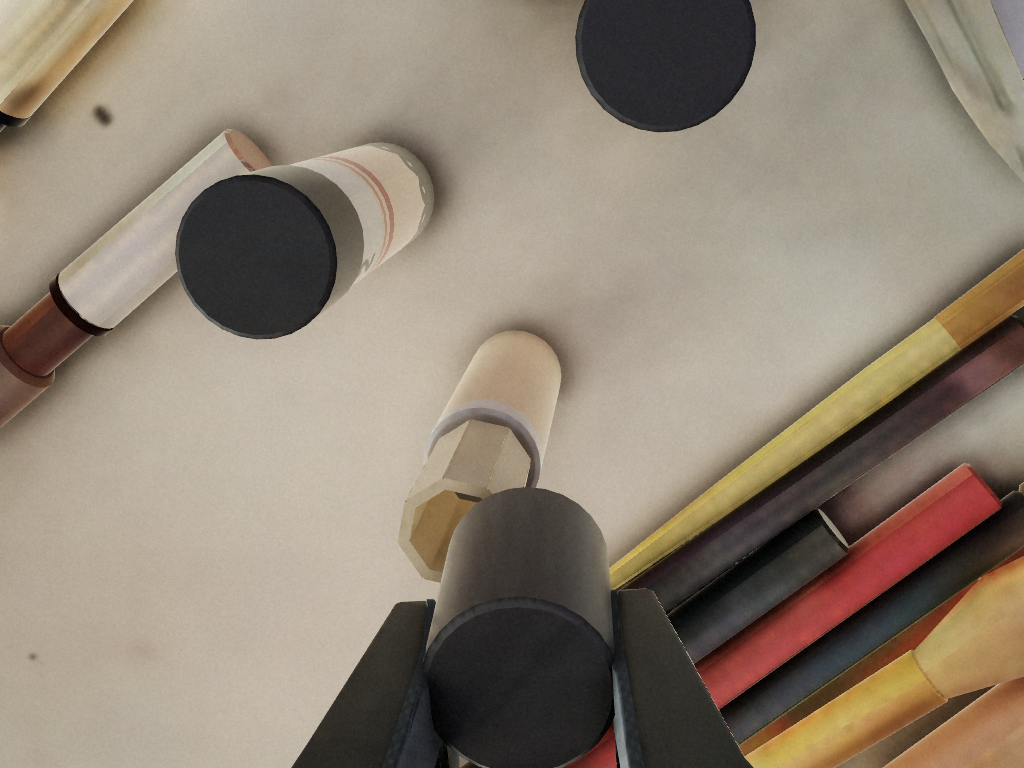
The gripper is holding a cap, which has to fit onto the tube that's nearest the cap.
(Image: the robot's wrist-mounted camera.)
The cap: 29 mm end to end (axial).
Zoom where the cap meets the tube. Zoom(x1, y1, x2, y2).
zoom(340, 288, 820, 768)
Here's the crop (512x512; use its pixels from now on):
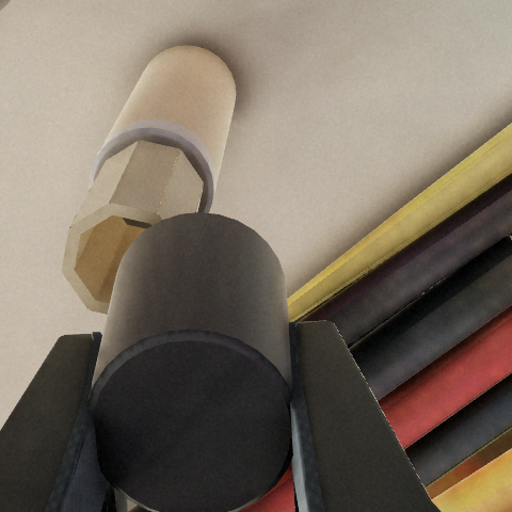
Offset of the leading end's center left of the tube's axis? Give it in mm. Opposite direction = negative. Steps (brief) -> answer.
Leading end at [200, 290], tube at [122, 262]
Gap along the axis ≈ 4.8 mm
Pushed straight on, it lands at [204, 273]
Its miss has a component of 81.7 px right
Scale that way ≈ 8.9 px/mm
Offset = 81.7 / 8.9 = 9.2 mm
Answer: -9.2
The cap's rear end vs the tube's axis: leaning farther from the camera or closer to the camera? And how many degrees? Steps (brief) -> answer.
Leading end at [200, 290]
20 mm back along its center line: [194, 380]
If it were straight, that would be at [182, 375]
The difference has a component of 1.1 px farther from the camera
At about 9.73 px/mm, that's 1.1 / 9.73 = 0.1 mm
Its rear end leans asin(0.1 / 20) = 0° that way
Answer: 0°
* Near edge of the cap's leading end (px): [224, 213]
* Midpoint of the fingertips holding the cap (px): [202, 372]
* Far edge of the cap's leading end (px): [177, 364]
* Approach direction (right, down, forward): [0.10, -0.25, 0.96]
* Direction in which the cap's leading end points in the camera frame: [0.04, -0.28, 0.96]
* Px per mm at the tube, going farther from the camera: 8.2
